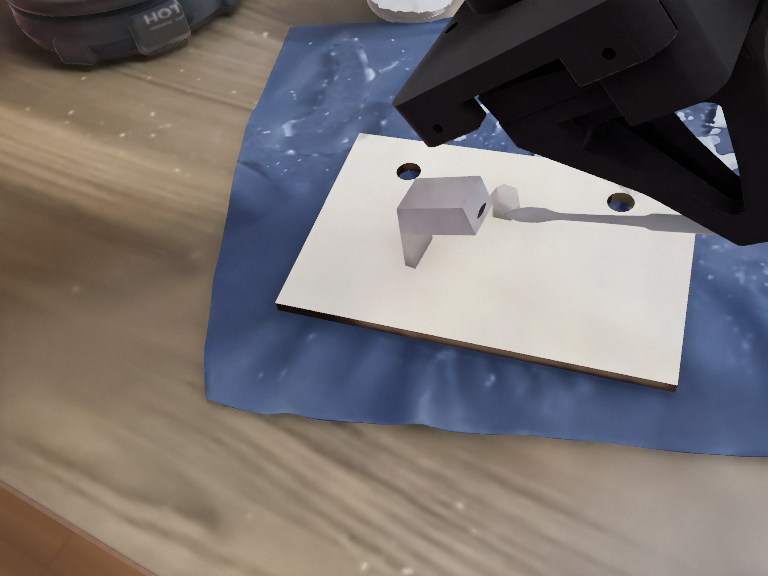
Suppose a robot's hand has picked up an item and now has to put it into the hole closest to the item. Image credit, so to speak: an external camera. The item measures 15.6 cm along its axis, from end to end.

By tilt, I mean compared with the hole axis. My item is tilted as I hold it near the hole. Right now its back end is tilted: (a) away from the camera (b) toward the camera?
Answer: a
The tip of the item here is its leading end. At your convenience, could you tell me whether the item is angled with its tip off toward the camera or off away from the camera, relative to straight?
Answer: Toward
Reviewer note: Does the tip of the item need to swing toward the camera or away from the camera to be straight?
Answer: The tip needs to swing 2.4° away from the camera.
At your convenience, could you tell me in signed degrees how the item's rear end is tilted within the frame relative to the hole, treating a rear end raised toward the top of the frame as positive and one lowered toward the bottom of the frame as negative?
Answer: -3.8°
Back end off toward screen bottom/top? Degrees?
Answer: Toward screen bottom, 3.8°
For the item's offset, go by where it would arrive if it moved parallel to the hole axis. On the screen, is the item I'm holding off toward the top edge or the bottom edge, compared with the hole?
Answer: bottom
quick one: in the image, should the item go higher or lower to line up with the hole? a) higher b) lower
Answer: a
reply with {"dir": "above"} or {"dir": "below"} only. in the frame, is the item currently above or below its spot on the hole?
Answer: {"dir": "below"}
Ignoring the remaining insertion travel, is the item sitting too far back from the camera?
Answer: No.
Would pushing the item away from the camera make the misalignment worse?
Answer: No
